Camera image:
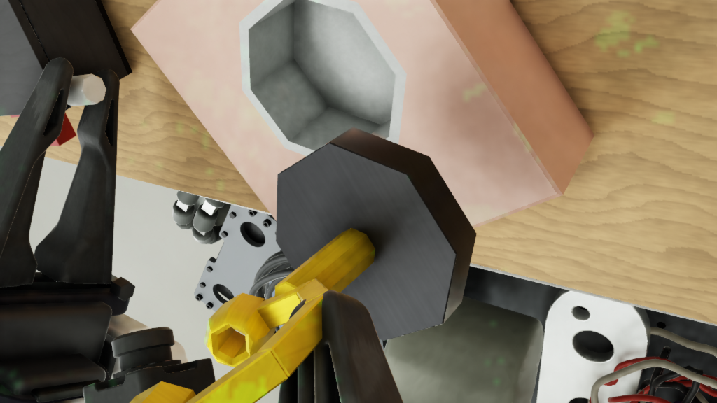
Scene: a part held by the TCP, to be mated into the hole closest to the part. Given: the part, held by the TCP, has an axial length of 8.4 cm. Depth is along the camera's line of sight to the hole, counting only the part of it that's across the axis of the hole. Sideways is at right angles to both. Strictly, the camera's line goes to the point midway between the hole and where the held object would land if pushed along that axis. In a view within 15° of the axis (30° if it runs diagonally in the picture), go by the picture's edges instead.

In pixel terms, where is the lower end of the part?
(381, 227)

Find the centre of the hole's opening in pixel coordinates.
(317, 82)

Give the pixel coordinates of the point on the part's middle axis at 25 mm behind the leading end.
(317, 281)

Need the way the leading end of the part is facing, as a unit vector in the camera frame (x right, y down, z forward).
[0.55, -0.42, 0.72]

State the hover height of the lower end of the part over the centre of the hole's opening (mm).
40.0

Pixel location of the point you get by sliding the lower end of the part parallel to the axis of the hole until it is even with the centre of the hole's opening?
(448, 146)

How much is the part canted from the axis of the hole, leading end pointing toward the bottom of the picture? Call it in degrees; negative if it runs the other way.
7

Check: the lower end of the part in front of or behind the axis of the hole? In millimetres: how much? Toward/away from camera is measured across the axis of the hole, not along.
17.7 mm in front

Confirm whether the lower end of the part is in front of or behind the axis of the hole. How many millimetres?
17.7 mm in front

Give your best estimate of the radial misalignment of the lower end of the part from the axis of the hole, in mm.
41.6
